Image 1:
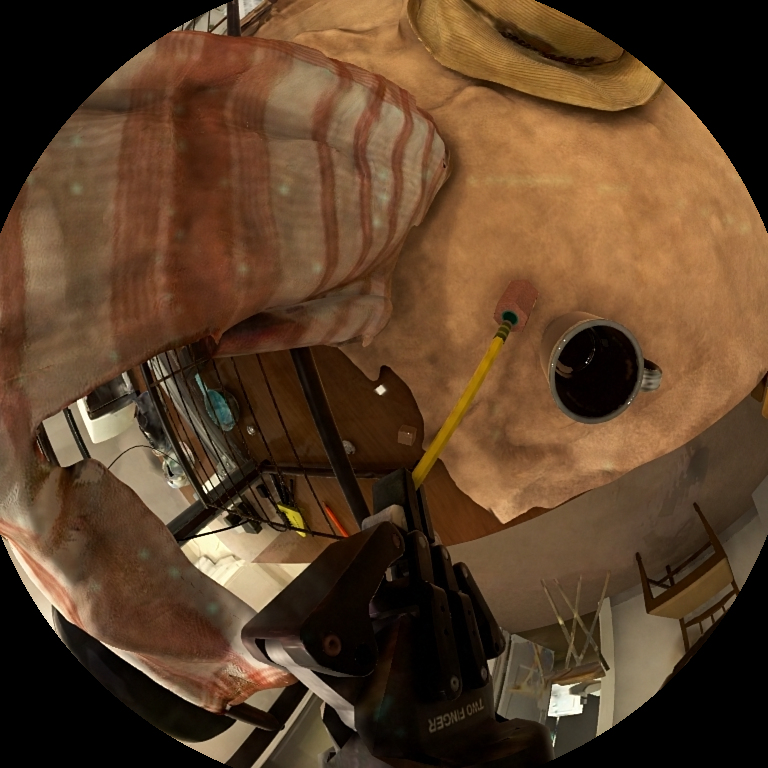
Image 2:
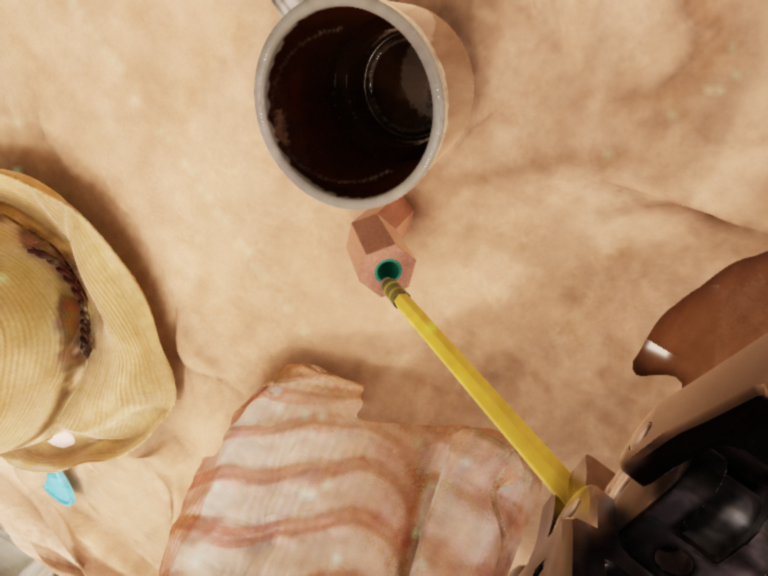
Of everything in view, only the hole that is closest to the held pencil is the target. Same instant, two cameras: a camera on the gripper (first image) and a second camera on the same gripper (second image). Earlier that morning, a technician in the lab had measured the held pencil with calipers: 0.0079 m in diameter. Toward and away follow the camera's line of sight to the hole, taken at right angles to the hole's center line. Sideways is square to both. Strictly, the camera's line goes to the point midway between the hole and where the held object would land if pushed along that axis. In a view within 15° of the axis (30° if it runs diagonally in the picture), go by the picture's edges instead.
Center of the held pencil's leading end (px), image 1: x=508, y=322
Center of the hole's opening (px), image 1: x=509, y=318
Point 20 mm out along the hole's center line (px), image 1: x=501, y=334
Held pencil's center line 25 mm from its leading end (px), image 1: x=494, y=348
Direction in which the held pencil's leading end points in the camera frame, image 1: [0.57, -0.76, 0.32]
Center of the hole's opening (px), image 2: x=388, y=271
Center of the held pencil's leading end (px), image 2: x=386, y=282
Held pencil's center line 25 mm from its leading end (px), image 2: x=409, y=308
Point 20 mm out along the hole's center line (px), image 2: x=399, y=292
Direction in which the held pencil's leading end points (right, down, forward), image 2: [-0.36, -0.43, 0.83]
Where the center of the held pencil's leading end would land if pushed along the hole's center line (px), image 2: x=381, y=272
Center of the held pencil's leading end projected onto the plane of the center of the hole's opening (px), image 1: x=512, y=315
